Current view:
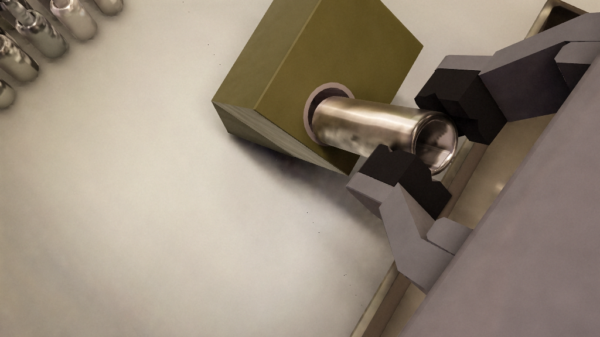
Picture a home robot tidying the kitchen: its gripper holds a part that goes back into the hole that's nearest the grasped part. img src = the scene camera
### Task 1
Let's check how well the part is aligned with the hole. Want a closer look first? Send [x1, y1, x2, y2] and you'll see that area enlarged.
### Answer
[260, 20, 470, 230]
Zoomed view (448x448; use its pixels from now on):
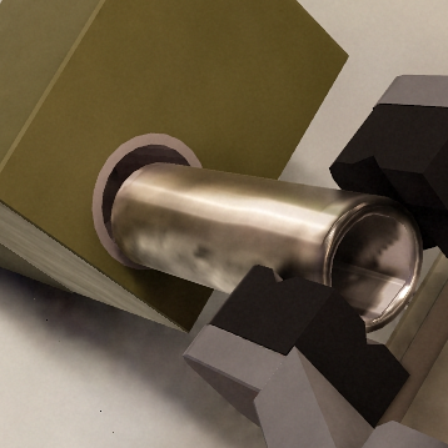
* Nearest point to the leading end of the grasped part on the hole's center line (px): [157, 203]
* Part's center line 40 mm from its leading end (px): [319, 254]
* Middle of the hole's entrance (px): [151, 202]
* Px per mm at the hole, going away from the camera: 5.0
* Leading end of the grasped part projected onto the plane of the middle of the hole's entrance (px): [148, 213]
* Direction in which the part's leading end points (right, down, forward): [-0.48, -0.22, 0.85]
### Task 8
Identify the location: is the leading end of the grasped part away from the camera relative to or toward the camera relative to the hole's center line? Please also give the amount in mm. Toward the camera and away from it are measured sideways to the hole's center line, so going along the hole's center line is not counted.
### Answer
Toward, 0.4 mm
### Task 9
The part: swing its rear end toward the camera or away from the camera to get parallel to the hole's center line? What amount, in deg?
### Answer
Toward, 0.6°
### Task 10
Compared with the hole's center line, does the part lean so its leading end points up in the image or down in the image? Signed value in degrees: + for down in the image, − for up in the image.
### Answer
-1.8
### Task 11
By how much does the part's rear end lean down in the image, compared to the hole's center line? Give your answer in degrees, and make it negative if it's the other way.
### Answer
1.8
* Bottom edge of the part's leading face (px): [143, 265]
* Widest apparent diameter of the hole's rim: 116 px
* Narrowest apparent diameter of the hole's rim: 96 px
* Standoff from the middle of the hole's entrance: 1.8 mm
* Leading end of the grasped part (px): [153, 214]
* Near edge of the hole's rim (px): [102, 193]
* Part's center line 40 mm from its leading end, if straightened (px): [318, 244]
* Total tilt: 1.9°
